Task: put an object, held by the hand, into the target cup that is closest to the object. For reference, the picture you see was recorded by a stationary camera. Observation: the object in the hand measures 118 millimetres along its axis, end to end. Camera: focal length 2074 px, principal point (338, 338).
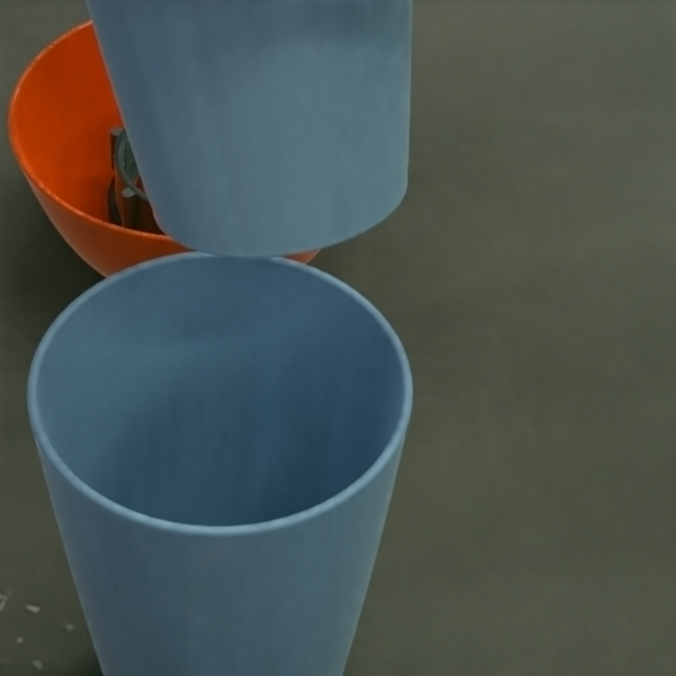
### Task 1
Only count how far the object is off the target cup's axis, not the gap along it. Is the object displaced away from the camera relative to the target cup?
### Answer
Yes
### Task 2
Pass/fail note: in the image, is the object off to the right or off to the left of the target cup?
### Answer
Off to the right
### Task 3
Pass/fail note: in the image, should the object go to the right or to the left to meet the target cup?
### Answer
To the left
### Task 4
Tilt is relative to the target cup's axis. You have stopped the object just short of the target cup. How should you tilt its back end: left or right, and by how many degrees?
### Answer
Right, 8°
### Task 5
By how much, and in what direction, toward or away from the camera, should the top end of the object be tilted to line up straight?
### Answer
15° toward the camera
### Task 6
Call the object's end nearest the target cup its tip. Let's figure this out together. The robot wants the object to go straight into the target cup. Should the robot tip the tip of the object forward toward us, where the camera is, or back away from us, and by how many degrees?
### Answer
Back away from us, 15 degrees.
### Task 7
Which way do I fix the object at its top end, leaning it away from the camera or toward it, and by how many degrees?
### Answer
Toward the camera, 15°
